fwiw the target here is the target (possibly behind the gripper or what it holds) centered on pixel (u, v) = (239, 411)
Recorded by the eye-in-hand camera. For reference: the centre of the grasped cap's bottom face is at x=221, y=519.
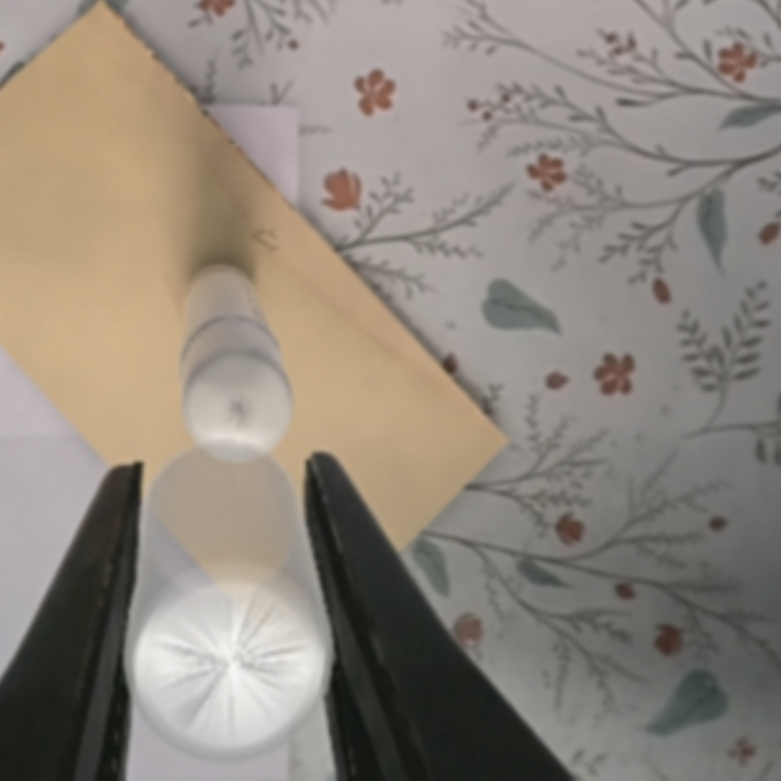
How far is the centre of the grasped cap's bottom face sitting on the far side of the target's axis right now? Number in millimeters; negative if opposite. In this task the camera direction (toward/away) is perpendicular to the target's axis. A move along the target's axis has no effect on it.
6.1
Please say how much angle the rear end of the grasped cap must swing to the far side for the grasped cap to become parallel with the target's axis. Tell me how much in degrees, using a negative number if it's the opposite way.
-3.2
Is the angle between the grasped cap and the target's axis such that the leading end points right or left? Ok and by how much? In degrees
0.7 degrees right
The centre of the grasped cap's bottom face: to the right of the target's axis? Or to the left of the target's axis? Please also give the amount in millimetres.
5.3 mm left
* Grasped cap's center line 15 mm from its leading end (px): x=225, y=594
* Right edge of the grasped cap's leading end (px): x=301, y=507
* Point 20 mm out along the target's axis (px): x=247, y=463
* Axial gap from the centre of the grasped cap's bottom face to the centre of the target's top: 23.8 mm
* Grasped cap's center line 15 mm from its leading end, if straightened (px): x=226, y=587
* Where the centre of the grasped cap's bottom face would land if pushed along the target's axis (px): x=216, y=446
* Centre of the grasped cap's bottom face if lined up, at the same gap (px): x=249, y=475
